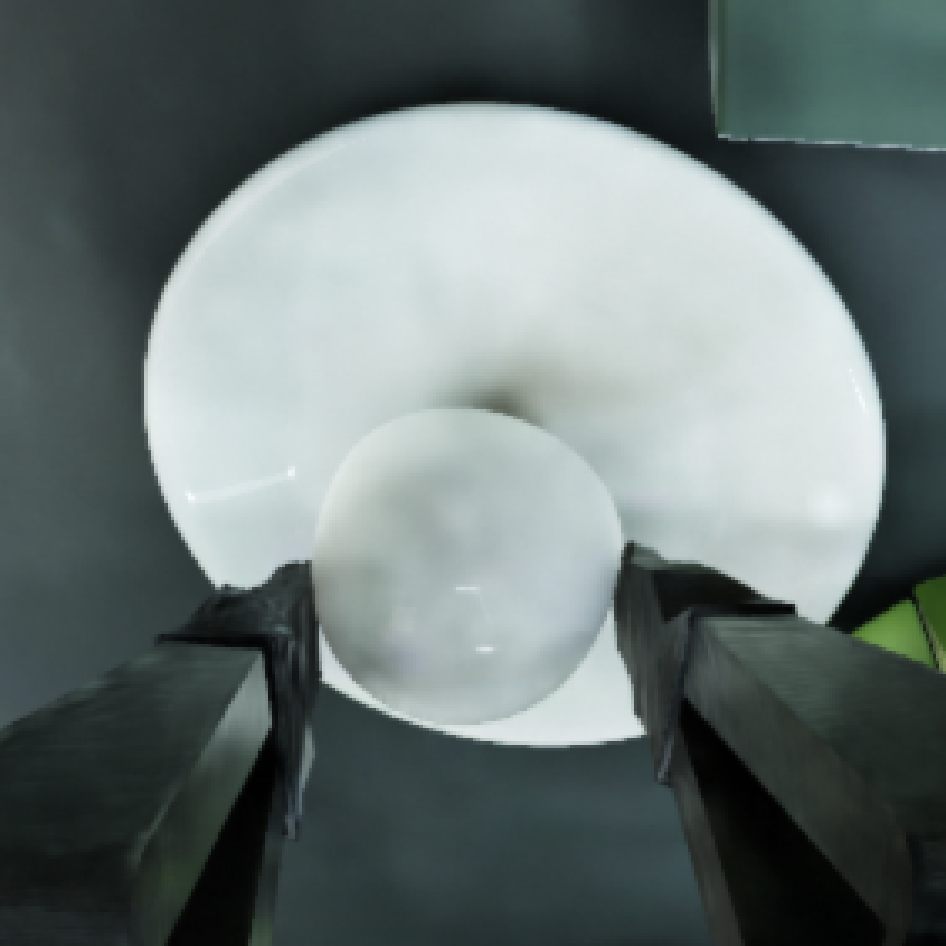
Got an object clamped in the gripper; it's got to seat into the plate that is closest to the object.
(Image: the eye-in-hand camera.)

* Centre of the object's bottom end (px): [473, 533]
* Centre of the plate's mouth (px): [493, 480]
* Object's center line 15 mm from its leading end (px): [450, 609]
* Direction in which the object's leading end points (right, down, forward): [0.22, -0.56, 0.80]
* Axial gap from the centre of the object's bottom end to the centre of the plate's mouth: 7.5 mm
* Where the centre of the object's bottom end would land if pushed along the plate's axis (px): [483, 499]
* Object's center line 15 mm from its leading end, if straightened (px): [451, 608]
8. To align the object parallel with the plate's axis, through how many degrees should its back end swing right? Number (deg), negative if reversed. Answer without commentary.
0
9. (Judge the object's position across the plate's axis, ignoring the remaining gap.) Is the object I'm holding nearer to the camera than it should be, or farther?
It's farther than it should be.
